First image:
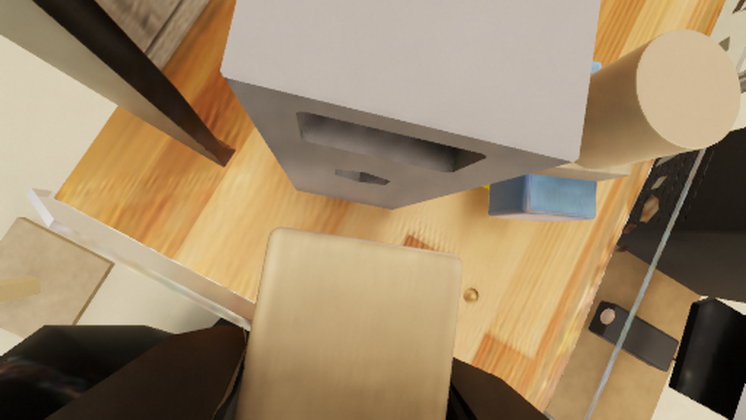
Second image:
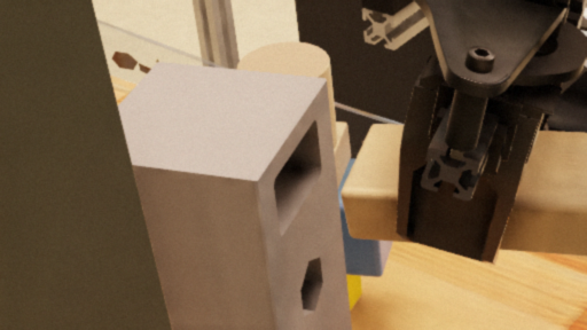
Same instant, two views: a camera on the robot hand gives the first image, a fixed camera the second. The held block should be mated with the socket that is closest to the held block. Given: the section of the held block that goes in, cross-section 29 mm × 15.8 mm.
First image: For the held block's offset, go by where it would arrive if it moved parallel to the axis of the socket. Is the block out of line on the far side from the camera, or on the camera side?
On the camera side, 2 mm.
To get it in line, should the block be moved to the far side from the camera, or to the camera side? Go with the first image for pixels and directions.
To the far side from the camera, 2 mm.
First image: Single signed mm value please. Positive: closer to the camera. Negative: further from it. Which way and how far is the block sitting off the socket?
2
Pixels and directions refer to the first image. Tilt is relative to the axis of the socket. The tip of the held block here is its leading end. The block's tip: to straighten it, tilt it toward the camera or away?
Toward, by 2.9°.
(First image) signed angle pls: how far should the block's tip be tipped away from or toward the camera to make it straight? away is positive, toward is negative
-2.9°
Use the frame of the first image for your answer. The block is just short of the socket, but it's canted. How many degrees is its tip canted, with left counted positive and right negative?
+1.9°
